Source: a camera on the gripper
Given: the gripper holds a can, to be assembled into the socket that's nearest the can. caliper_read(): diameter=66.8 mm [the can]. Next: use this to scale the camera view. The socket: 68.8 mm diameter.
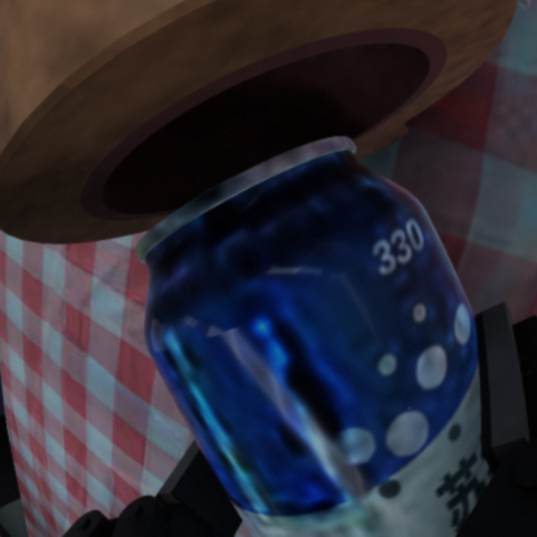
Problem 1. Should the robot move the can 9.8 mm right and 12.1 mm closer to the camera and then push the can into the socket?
Not yet. Tilt the can's back end 5° left, pivoting on its leading end. Then make that move, and guide it straight in.
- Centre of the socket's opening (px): (272, 144)
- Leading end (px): (244, 199)
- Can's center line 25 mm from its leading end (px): (296, 299)
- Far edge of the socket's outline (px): (277, 175)
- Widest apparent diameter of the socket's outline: 356 px
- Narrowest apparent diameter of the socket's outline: 100 px
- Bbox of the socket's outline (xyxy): [102, 43, 429, 214]
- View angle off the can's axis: 81°
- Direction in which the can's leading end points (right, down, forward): [-0.45, -0.88, 0.15]
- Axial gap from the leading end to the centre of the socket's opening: 5.9 mm
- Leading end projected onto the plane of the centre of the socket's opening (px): (234, 175)
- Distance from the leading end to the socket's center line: 15.6 mm
